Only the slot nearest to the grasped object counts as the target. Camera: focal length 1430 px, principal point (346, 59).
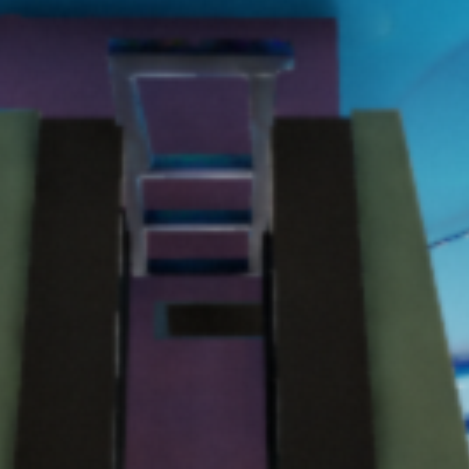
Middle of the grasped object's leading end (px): (199, 269)
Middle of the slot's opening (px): (236, 319)
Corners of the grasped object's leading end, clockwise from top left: (133, 264), (264, 262), (264, 275), (132, 277)
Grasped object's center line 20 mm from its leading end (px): (193, 163)
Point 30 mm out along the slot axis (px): (229, 184)
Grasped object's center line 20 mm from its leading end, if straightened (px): (189, 165)
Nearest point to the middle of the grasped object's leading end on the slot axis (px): (231, 226)
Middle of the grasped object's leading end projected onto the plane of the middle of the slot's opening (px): (207, 360)

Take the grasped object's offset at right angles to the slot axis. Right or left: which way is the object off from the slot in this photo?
It's off to the left.

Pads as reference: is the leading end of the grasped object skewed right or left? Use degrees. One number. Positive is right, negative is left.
2

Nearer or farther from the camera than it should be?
nearer

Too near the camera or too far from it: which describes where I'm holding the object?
Too near the camera.

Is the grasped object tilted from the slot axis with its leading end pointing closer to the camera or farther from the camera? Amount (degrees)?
1° closer

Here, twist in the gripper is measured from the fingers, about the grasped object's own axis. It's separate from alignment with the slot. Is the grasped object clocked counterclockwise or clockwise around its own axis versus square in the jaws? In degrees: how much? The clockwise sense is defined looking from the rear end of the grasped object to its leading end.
1° clockwise
